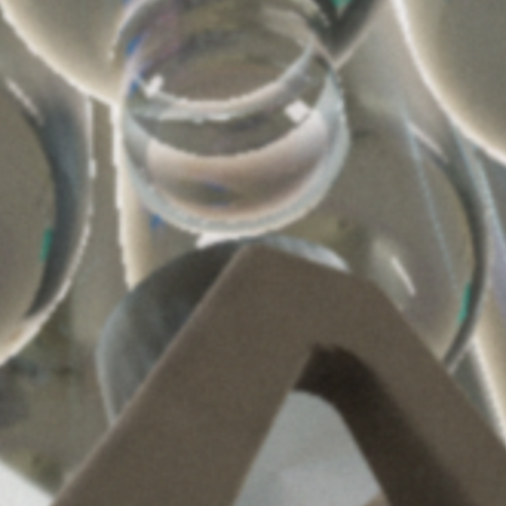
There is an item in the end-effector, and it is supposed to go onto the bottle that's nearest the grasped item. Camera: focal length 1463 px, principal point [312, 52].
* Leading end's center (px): [230, 334]
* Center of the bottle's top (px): [238, 152]
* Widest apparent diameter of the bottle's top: 226 px
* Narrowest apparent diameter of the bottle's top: 175 px
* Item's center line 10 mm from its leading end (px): [257, 410]
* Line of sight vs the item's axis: 51 degrees
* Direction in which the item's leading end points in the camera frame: [-0.30, -0.60, 0.74]
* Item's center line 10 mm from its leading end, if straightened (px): [242, 408]
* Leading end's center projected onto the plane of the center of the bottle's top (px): [213, 223]

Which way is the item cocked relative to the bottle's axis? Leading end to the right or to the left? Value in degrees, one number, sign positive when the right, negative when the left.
-8

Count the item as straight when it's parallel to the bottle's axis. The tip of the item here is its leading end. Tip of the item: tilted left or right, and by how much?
Left by 8°

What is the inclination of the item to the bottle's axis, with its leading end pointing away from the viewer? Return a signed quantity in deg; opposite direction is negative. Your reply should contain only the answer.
-5

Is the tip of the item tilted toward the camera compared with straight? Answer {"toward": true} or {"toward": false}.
{"toward": true}

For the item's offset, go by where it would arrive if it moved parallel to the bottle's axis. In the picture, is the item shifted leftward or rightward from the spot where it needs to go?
It's shifted leftward.

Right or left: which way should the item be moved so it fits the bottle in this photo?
right

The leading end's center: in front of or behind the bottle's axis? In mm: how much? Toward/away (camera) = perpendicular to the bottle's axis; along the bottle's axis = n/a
9.4 mm behind

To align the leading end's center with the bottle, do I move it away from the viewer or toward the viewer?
Toward
